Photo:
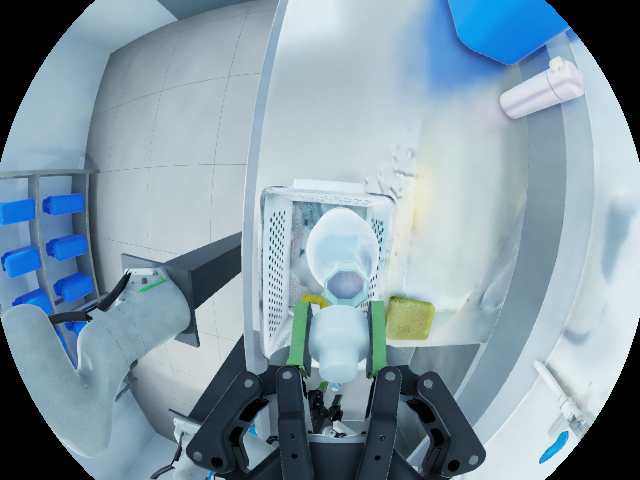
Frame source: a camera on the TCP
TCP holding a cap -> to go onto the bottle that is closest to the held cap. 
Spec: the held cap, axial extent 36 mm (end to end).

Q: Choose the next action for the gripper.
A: Tilt the cap's rear end 11° closer to the camera, pivoting on its leading end. Shift the cap 5.1 mm right and 18.8 mm closer to the camera. Then push it straight on.
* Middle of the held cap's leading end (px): [339, 325]
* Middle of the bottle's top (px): [346, 290]
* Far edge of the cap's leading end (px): [340, 344]
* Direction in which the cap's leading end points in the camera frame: [0.07, -0.38, 0.92]
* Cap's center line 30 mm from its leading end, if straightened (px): [339, 357]
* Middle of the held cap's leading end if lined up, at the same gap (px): [346, 297]
